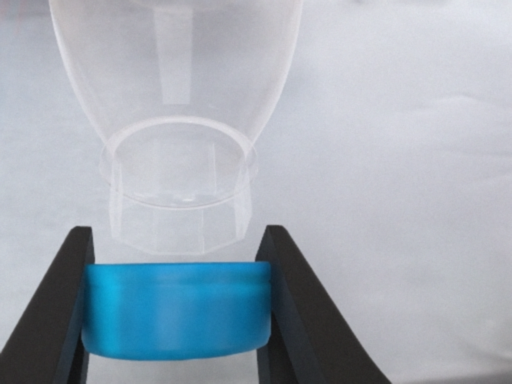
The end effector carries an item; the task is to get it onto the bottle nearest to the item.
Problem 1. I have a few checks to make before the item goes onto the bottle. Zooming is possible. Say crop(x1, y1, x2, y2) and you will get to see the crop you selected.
crop(20, 84, 320, 384)
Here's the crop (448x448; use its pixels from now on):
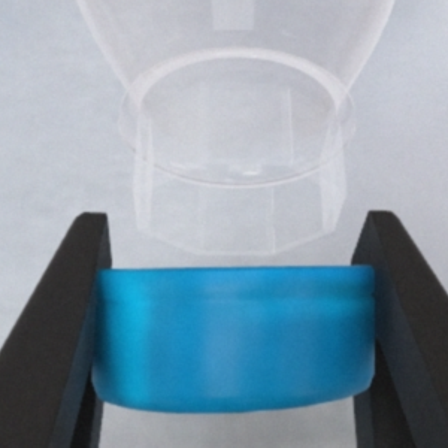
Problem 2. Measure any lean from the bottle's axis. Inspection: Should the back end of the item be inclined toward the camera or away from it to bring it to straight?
The back end should be inclined 24° toward the camera.
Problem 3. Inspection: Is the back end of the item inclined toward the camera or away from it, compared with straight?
The back end is inclined 24° away from the camera.
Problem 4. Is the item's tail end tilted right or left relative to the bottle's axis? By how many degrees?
1 degree left
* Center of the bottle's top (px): (240, 212)
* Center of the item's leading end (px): (237, 267)
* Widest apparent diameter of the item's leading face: 280 px
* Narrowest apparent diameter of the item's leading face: 1 px
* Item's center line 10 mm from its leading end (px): (237, 353)
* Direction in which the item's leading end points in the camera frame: [-0.02, -0.99, 0.14]
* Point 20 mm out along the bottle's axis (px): (241, 371)
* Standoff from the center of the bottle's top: 7.5 mm
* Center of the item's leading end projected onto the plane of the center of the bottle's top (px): (237, 211)
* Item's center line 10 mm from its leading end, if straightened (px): (238, 349)
